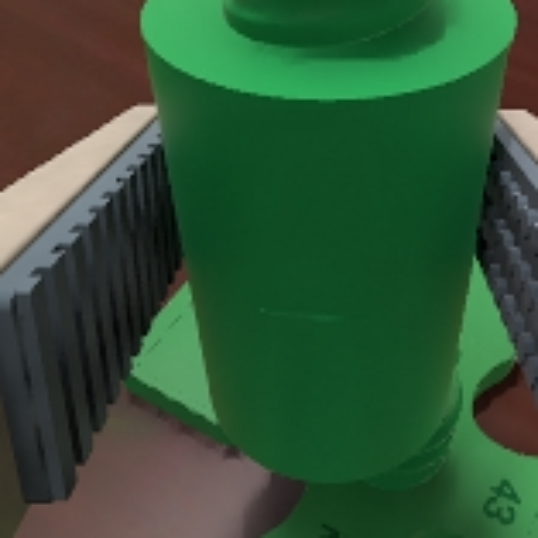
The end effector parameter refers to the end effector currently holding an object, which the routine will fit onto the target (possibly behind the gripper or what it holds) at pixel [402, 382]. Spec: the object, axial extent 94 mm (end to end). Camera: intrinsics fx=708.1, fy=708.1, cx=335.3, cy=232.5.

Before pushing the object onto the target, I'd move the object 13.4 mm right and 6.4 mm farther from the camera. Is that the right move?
Not yet. Tilt the object's tail end 2.1° right and 8.4° closer to the camera, pivoting on its lower end. Then make that move, and slide it straight on.

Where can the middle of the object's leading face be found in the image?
(329, 372)

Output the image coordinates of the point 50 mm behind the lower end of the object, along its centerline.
(329, 131)

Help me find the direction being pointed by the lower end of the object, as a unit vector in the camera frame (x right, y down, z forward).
[0.00, 0.75, 0.66]

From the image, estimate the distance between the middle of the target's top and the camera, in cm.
14.0 cm

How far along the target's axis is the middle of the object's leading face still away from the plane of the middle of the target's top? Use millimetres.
11.5 mm

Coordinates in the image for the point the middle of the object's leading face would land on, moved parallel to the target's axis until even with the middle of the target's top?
(329, 403)
